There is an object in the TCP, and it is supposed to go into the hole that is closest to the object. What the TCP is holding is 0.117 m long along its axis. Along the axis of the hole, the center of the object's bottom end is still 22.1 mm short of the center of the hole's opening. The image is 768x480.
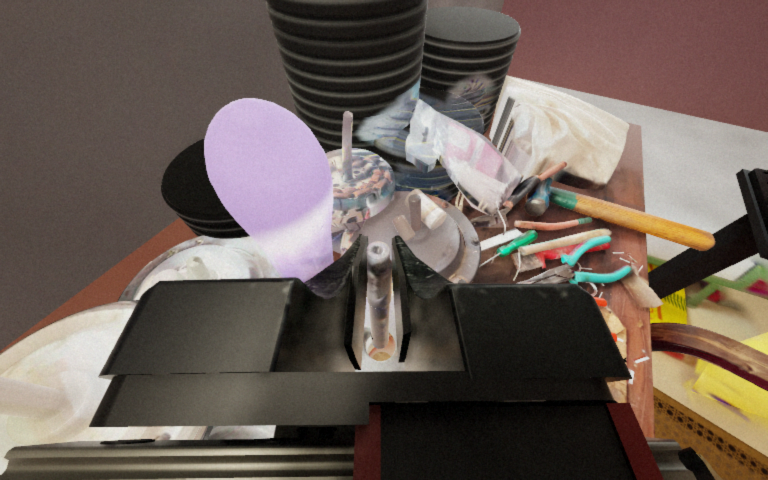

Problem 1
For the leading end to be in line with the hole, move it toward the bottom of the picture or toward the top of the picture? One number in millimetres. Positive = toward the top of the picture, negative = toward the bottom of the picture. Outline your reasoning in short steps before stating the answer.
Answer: Leading end at (380, 340), hole at (380, 344)
Gap along the axis ≈ 22.1 mm
Pushed straight in, it lands at (380, 347)
Its miss has a component of 2.4 px toward the bottom of the picture
Scale that way ≈ 1.16 px/mm
Offset = 2.4 / 1.16 = 2.1 mm
=> 2.1

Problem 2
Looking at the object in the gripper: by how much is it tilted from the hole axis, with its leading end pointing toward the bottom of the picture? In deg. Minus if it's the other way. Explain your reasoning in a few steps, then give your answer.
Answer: Leading end at (380, 340)
50 mm back along its center line: (379, 312)
If it were straight, that would be at (378, 320)
The difference has a component of 8.8 px toward the top of the picture
At about 1.43 px/mm, that's 8.8 / 1.43 = 6.2 mm
Its back end leans asin(6.2 / 50) = 7° that way, so its leading end points toward the bottom of the picture
=> 7

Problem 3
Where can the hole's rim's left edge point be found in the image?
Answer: (365, 344)

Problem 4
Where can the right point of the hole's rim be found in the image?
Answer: (395, 344)

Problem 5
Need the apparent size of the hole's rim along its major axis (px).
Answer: 32 px

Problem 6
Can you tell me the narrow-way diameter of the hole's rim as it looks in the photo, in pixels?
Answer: 30 px

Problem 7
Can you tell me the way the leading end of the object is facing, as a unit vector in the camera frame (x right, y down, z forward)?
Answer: [0.00, 0.68, 0.74]

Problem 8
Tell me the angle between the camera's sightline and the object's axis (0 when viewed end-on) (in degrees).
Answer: 22°
